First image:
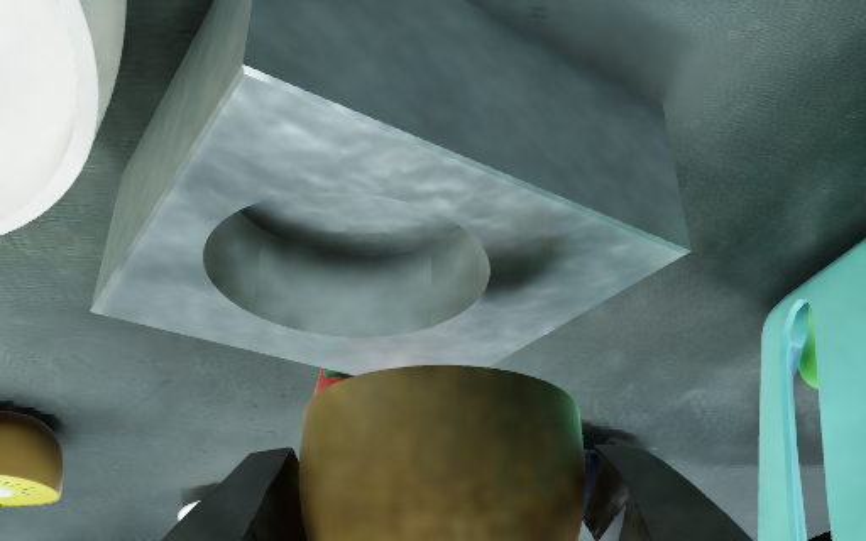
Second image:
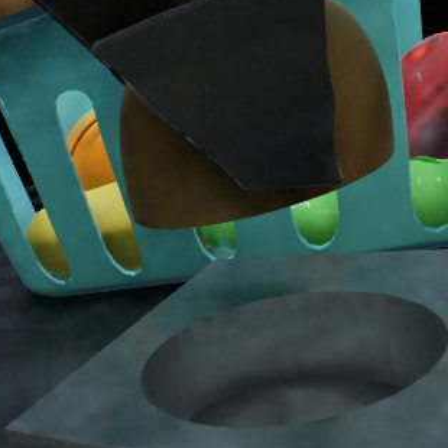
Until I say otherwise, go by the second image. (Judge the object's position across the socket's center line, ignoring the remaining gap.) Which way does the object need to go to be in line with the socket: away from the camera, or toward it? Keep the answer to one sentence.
It needs to go toward the camera.
